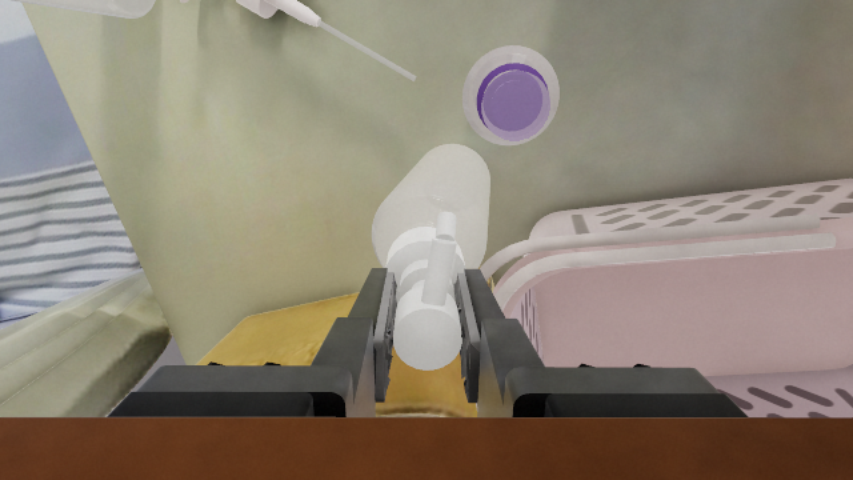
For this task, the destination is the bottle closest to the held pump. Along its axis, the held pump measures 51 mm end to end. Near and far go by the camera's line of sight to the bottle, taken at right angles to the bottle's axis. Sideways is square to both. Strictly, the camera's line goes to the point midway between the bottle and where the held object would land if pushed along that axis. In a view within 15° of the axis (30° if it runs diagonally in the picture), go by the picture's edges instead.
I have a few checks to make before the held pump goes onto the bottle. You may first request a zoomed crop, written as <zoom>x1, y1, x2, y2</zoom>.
<zoom>300, 150, 510, 360</zoom>
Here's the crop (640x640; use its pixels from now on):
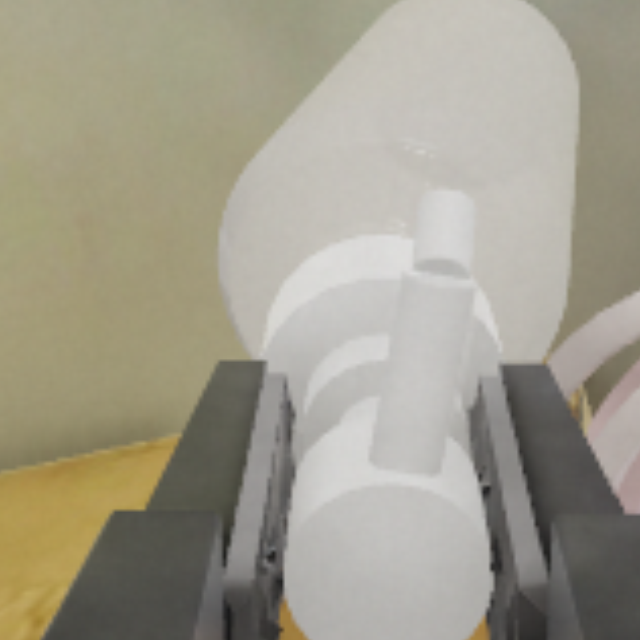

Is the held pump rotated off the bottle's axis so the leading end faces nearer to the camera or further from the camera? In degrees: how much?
Further, 7 degrees

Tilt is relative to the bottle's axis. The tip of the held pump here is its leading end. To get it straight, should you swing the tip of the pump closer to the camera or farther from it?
closer

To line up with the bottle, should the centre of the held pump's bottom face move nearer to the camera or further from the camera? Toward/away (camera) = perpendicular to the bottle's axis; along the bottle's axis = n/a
Further

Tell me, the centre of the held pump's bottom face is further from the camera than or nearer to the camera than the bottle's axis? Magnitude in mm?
Nearer, 3.5 mm
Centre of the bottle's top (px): (375,306)
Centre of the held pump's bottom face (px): (380,345)
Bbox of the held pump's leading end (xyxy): [264, 232, 495, 453]
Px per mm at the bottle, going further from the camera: 7.7
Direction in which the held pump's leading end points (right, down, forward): [-0.02, -0.26, 0.96]
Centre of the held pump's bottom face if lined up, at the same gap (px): (350,365)
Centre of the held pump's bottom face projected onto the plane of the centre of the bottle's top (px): (402,288)
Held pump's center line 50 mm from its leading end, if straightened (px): (284,595)
